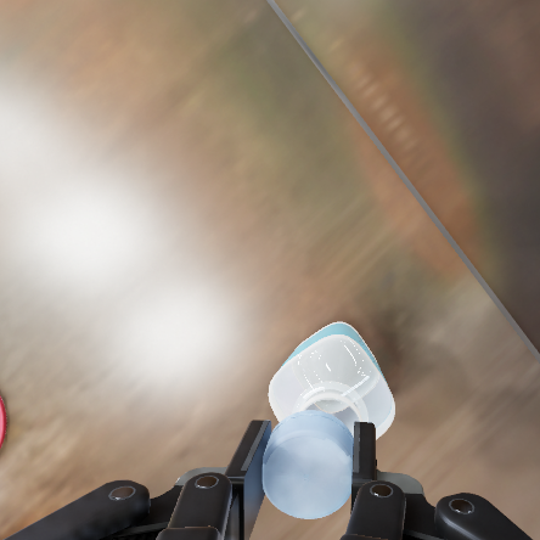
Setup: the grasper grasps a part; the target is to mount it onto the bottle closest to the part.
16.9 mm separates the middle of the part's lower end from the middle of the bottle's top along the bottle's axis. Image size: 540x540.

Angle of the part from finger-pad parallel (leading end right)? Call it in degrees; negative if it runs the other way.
-1

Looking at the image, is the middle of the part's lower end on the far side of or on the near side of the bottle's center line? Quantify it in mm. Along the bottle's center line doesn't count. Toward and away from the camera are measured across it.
2.3 mm to the far side

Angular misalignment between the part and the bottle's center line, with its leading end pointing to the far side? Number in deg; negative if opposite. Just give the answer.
-9

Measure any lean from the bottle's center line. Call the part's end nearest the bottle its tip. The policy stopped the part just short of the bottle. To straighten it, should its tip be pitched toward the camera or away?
Its tip should be pitched away from the camera.
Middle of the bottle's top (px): [328, 432]
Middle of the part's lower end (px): [311, 451]
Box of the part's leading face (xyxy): [267, 409, 356, 492]
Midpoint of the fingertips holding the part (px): [312, 447]
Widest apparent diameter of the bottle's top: 71 px
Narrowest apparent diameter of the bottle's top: 69 px
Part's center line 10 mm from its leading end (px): [309, 467]
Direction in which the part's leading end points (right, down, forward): [0.03, -0.15, 0.99]
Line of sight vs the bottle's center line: 17°
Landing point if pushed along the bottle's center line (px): [314, 436]
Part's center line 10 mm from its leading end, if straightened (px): [309, 462]
